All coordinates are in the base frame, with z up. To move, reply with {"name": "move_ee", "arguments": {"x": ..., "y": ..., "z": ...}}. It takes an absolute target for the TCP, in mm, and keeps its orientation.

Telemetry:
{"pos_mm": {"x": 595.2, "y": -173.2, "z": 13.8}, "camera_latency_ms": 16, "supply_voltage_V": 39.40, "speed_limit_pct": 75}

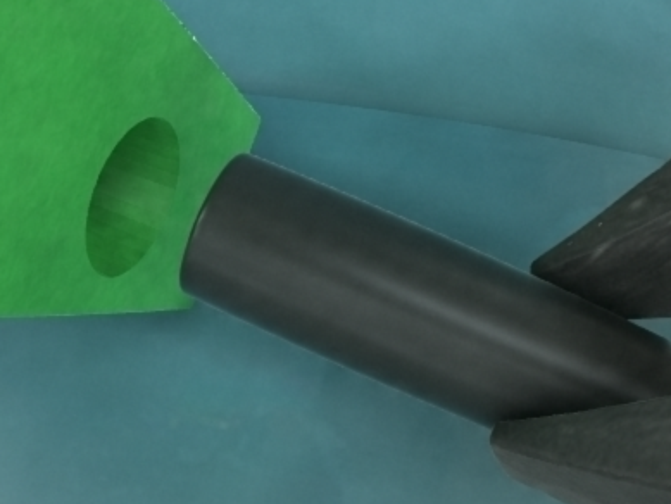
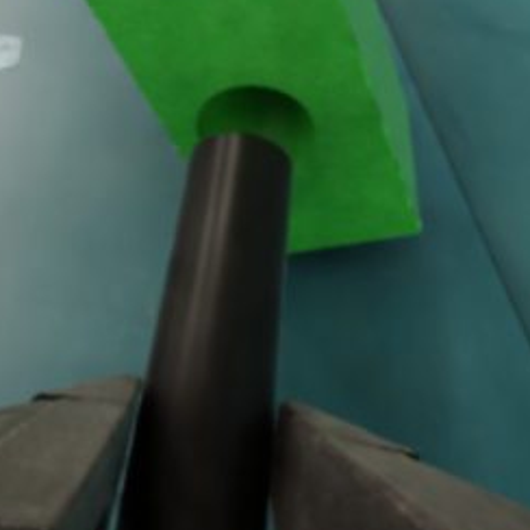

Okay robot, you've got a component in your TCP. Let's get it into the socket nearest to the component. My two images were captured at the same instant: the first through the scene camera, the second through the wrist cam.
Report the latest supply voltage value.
39.40 V

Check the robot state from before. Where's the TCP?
{"x": 595.2, "y": -173.2, "z": 13.8}
